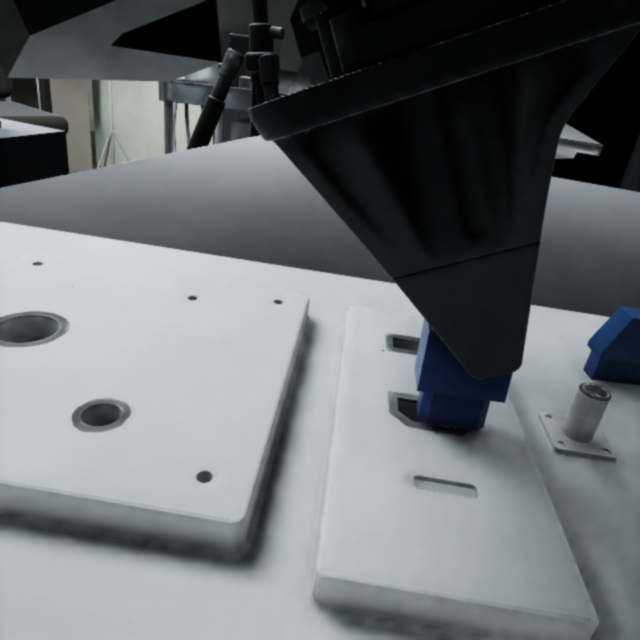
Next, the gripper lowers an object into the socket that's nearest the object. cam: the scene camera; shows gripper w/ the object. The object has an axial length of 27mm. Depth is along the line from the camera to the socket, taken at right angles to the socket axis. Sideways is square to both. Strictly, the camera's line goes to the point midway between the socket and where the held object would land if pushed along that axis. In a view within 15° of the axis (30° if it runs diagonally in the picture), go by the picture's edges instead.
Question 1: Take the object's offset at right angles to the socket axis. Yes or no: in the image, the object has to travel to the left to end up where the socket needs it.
Yes
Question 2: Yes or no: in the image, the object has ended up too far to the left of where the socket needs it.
No
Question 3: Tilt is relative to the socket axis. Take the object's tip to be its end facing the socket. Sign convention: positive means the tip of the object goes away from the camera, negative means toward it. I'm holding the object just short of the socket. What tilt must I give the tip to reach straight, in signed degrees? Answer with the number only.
2
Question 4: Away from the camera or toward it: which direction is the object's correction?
Away from the camera.
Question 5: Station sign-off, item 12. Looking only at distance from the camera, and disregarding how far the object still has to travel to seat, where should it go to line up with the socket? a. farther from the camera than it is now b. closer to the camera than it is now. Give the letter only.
a
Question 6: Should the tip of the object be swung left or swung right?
It should be swung left.
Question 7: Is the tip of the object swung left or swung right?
It's swung right.
